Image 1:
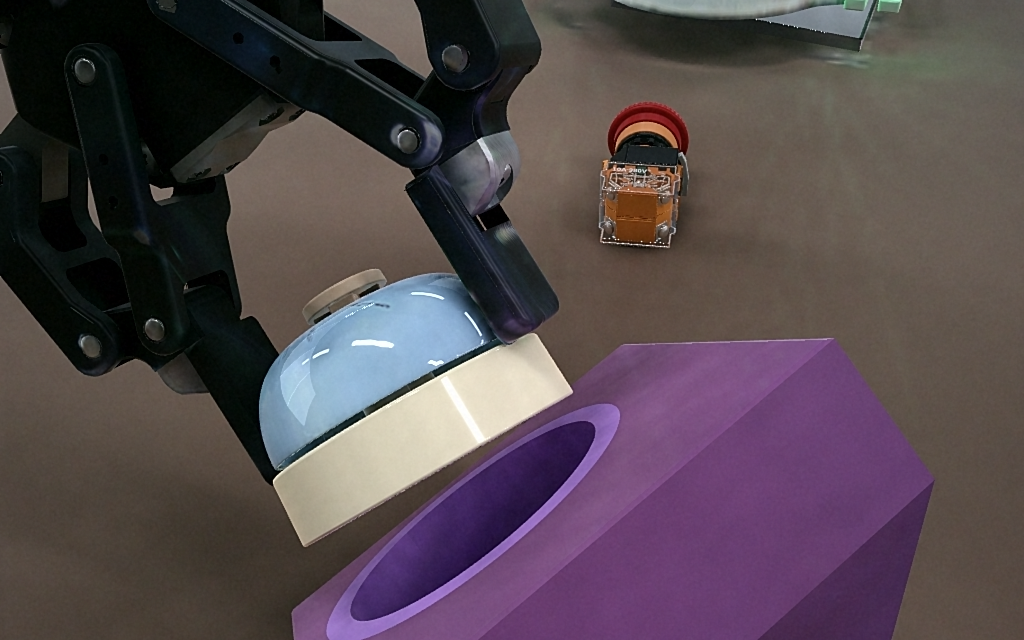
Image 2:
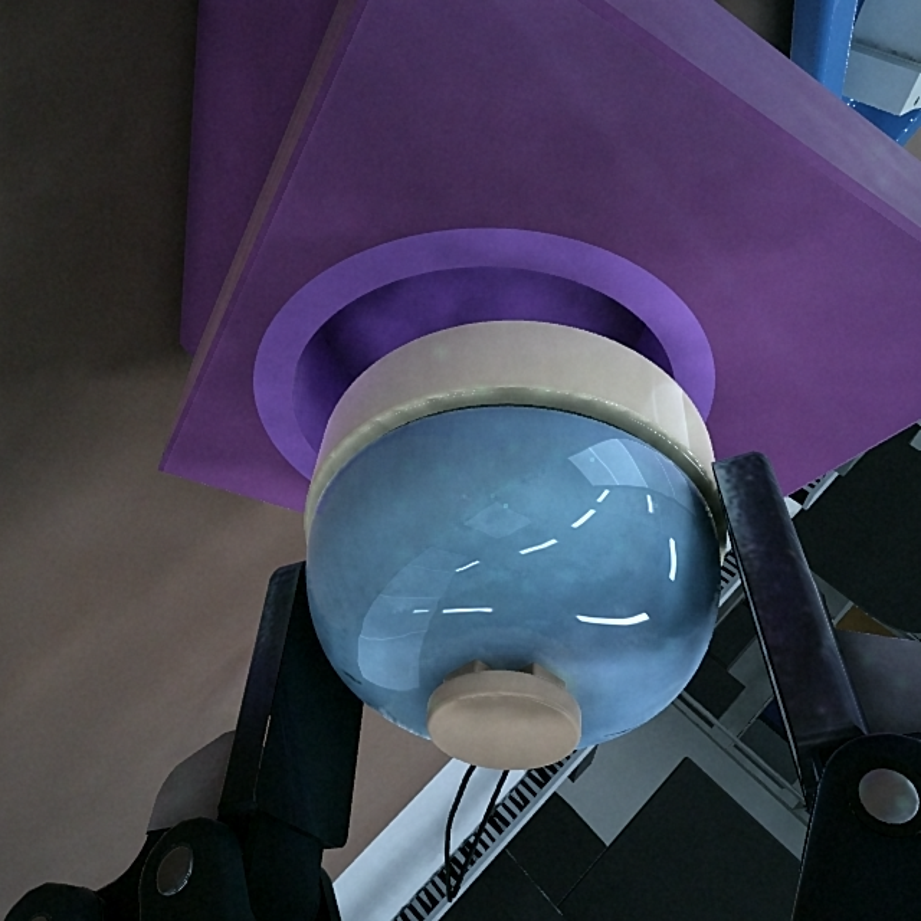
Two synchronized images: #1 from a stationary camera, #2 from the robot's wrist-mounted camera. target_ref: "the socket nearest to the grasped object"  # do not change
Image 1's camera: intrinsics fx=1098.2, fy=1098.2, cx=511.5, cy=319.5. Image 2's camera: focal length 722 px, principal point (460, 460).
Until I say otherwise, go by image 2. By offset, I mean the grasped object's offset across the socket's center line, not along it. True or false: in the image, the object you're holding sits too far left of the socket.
False
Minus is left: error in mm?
5.1 mm
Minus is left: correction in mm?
-5.1 mm
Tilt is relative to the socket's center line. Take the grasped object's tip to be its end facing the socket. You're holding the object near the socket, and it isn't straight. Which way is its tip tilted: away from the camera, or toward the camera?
away
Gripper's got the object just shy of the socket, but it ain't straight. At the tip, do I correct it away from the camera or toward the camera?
Toward
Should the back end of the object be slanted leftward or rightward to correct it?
It should be slanted rightward.
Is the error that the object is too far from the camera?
Yes
